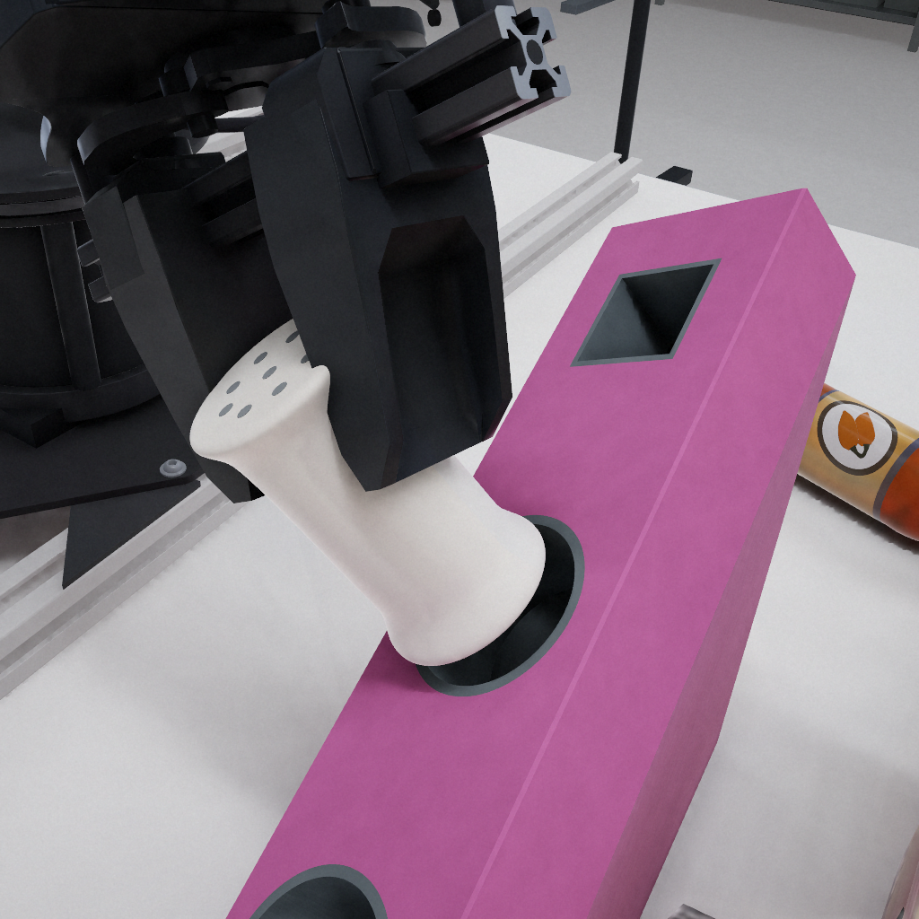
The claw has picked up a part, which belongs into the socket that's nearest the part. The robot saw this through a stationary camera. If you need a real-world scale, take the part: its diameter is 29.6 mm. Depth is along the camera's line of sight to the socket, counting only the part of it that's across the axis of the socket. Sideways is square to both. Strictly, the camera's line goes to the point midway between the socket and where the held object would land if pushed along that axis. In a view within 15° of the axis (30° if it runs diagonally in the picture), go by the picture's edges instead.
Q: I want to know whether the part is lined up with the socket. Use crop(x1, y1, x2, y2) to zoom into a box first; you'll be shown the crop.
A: crop(190, 270, 700, 780)
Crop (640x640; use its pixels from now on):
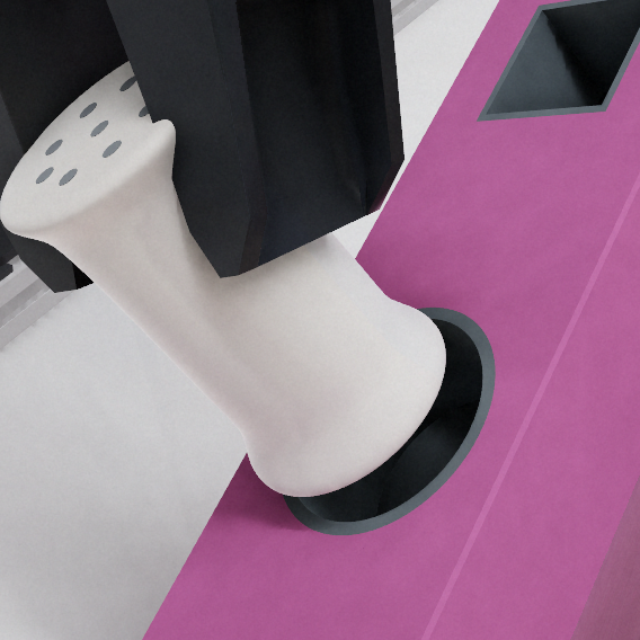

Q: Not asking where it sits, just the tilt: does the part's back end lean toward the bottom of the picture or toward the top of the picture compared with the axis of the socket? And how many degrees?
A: 5° up

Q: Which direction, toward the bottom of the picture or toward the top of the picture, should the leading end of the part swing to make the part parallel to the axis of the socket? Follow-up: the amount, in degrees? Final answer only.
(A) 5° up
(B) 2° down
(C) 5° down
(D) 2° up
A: A

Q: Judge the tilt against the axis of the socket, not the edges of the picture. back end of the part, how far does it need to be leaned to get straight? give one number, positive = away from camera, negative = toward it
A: -3°

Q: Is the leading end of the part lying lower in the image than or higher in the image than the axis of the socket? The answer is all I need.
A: lower

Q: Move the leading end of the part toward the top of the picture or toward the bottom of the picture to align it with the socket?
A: up

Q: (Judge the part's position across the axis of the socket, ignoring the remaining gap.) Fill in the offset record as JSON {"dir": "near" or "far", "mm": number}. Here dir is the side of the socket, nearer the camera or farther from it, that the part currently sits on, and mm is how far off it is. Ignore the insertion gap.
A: {"dir": "far", "mm": 1}

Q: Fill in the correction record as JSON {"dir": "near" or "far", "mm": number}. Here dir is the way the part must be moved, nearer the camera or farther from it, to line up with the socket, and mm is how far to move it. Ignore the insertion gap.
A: {"dir": "near", "mm": 1}
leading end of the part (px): (350, 403)
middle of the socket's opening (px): (382, 415)
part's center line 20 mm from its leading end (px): (257, 301)
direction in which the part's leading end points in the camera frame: [0.57, 0.67, 0.47]
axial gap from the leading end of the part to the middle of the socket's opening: 4 mm
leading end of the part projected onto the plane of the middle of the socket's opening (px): (369, 420)
